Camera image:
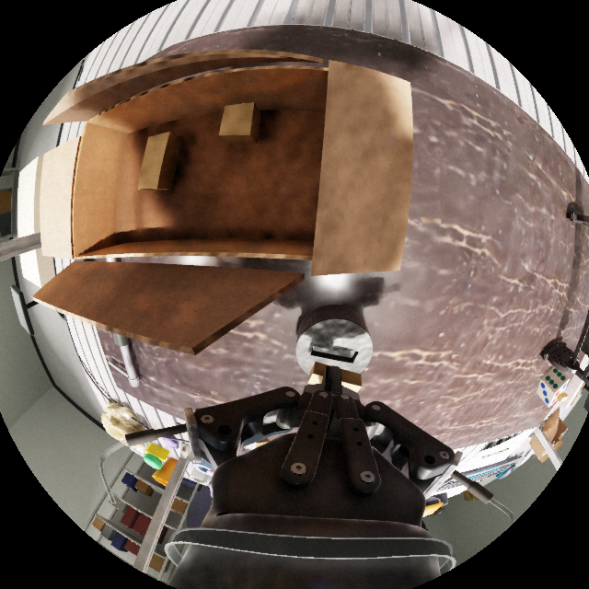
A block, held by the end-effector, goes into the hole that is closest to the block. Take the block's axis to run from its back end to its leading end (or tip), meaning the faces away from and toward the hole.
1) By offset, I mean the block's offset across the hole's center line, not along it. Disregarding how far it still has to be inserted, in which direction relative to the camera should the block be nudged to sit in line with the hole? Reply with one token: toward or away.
toward
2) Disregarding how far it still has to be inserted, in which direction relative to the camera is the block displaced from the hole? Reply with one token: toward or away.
away
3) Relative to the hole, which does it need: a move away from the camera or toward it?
toward
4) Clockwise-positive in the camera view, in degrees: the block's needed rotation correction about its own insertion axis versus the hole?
-3°
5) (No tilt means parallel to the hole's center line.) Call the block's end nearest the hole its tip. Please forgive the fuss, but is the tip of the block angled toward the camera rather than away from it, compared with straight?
Yes
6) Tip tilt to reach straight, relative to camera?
4° away from the camera.
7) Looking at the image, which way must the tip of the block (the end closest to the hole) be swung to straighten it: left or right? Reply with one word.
left
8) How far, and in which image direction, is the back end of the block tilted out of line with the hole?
6° to the left
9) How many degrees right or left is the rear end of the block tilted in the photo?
6° left.
